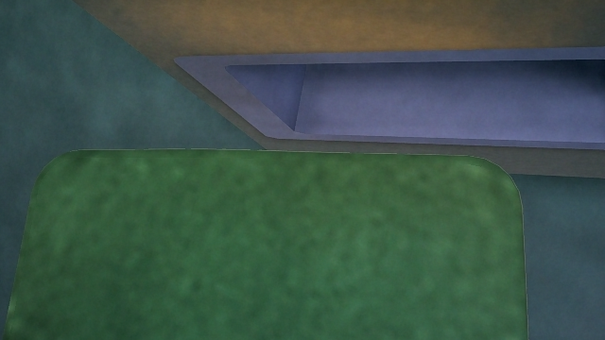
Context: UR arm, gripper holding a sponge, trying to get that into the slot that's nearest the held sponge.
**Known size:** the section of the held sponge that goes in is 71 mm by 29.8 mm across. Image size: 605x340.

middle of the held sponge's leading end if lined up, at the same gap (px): [448, 201]
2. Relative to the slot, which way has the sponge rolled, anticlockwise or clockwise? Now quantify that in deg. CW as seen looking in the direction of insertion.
14° clockwise
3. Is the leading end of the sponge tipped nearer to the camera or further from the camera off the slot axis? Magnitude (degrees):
1° further
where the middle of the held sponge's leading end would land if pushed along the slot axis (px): [303, 82]
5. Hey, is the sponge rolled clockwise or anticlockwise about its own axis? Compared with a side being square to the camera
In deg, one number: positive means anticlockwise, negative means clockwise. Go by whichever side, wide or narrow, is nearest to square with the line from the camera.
+12
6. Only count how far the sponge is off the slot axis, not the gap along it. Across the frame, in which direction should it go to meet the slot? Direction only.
right
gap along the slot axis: 16.3 mm
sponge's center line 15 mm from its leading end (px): [277, 268]
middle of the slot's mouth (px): [460, 104]
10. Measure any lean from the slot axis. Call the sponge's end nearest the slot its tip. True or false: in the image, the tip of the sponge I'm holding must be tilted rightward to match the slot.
True
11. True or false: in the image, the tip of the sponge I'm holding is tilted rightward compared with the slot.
False
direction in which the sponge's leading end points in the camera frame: [0.08, -0.96, 0.28]
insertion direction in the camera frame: [0.17, -0.95, 0.26]
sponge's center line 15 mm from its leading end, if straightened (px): [268, 267]
